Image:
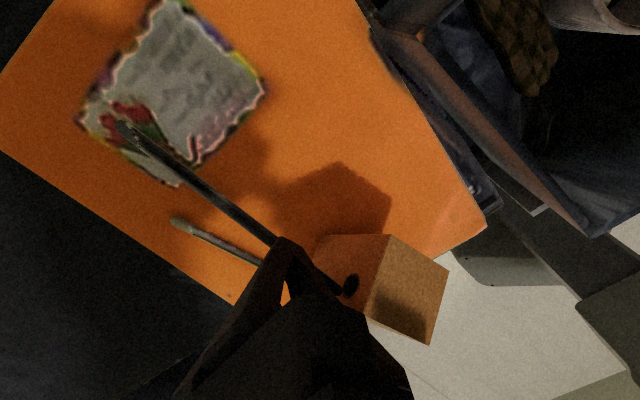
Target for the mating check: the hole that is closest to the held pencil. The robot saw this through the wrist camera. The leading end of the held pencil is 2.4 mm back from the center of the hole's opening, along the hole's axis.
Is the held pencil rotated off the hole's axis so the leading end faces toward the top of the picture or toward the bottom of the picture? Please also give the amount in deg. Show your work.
Leading end at (340, 293)
50 mm back along its center line: (264, 234)
If it were straight, that would be at (257, 252)
The difference has a component of 18.5 px toward the top of the picture
At about 2.14 px/mm, that's 18.5 / 2.14 = 8.6 mm
Its back end leans asin(8.6 / 50) = 10° that way, so its leading end points toward the bottom of the picture
Answer: 10° down
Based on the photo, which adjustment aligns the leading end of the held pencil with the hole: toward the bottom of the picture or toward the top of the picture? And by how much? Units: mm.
5.8 mm up
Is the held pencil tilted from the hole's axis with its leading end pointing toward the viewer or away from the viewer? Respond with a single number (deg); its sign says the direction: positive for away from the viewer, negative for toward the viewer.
-11
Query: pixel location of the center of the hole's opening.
(350, 285)
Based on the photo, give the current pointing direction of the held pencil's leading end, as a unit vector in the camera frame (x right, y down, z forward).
[0.77, 0.62, 0.15]
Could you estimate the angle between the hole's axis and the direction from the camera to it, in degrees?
56
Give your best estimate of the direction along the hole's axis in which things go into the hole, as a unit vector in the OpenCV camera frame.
[0.79, 0.49, 0.37]
